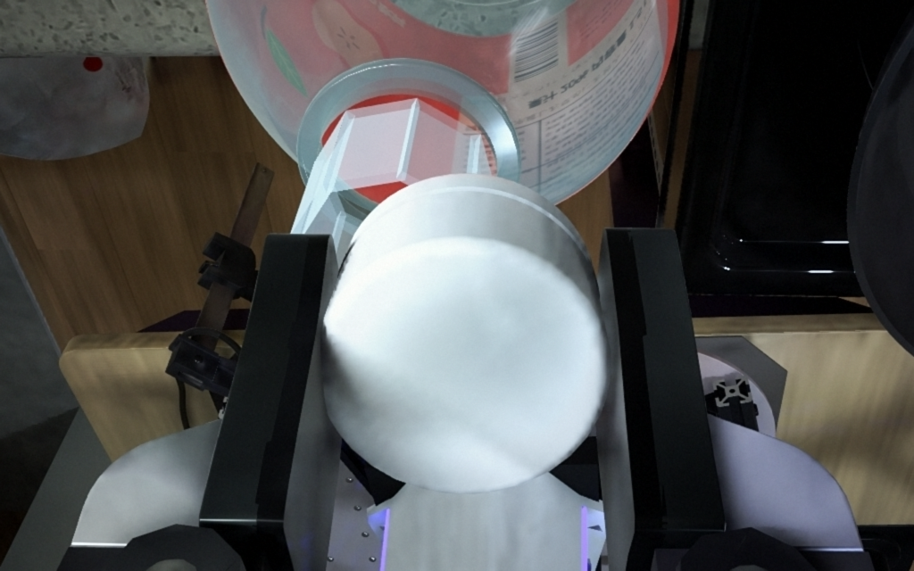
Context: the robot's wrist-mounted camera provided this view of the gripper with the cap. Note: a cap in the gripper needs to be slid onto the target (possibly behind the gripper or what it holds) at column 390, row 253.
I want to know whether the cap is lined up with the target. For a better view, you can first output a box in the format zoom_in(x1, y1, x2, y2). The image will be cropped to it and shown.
zoom_in(280, 0, 830, 550)
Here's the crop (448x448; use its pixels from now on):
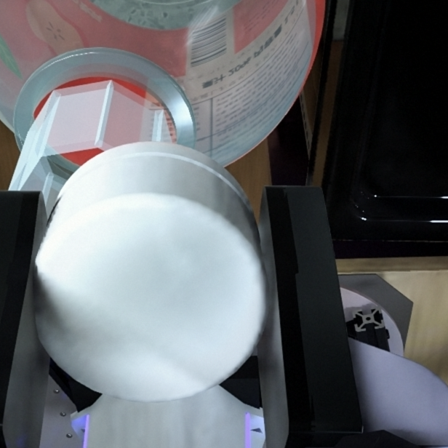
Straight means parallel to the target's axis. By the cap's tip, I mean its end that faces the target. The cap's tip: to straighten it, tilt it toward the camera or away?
Toward, by 18°.
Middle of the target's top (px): [89, 206]
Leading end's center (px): [152, 240]
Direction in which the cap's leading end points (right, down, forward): [0.05, -0.41, 0.91]
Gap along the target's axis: 7 mm
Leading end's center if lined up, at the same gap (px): [84, 234]
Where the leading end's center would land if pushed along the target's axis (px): [155, 212]
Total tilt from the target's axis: 18 degrees
